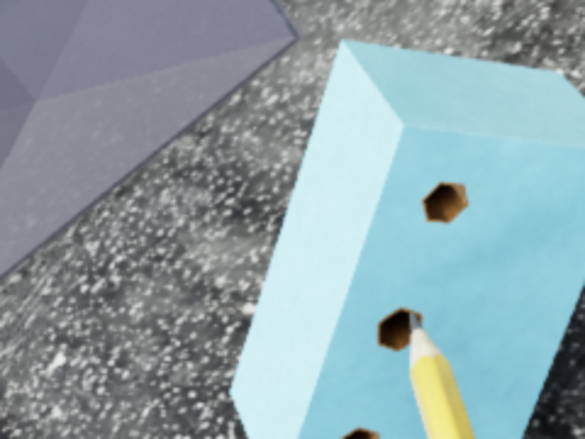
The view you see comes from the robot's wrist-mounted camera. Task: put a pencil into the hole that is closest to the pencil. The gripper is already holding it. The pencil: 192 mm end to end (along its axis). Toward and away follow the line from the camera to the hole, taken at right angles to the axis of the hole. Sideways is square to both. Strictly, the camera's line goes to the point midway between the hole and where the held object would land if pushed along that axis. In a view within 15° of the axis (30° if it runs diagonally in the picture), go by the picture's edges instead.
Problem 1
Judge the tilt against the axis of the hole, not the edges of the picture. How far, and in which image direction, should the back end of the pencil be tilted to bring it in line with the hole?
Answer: 9° to the right
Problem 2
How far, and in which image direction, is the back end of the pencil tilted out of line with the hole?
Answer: 9° to the left
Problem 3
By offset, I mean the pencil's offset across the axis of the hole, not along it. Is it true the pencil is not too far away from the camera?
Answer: Yes
